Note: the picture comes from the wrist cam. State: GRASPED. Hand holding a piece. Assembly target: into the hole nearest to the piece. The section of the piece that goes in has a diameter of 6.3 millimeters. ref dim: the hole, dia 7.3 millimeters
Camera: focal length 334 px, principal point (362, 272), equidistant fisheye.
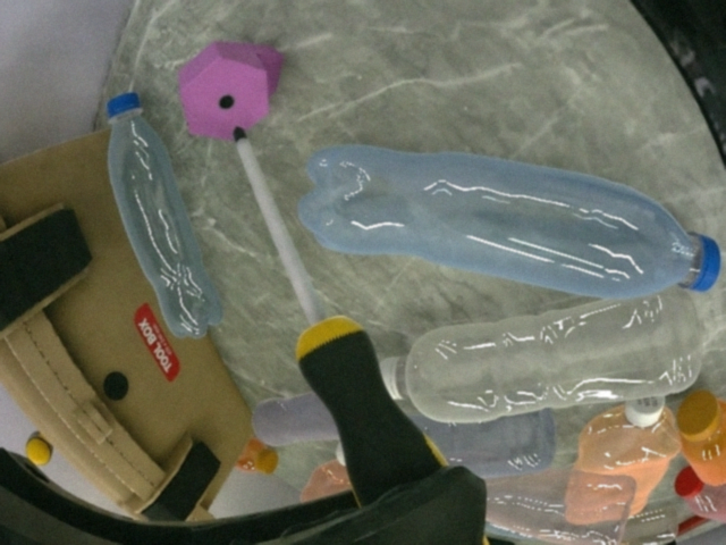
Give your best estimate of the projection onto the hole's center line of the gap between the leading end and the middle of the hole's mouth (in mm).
23.8 mm
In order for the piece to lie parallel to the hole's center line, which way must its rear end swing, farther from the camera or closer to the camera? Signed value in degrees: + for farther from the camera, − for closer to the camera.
-5
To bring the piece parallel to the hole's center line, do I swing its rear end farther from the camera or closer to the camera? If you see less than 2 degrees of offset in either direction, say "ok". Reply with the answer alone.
Closer
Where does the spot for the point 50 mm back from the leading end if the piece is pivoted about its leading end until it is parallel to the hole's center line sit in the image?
(264, 199)
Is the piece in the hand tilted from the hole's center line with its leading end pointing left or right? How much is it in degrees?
0 degrees
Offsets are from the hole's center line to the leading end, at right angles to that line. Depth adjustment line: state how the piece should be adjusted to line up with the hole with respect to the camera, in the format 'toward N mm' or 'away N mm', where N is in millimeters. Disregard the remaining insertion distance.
toward 2.0 mm
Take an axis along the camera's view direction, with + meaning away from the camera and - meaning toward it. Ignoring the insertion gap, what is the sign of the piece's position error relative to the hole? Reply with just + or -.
+
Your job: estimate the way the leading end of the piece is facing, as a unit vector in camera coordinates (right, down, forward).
[-0.45, -0.82, 0.35]
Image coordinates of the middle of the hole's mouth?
(226, 102)
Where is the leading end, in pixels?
(236, 127)
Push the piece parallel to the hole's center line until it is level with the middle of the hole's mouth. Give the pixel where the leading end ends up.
(228, 105)
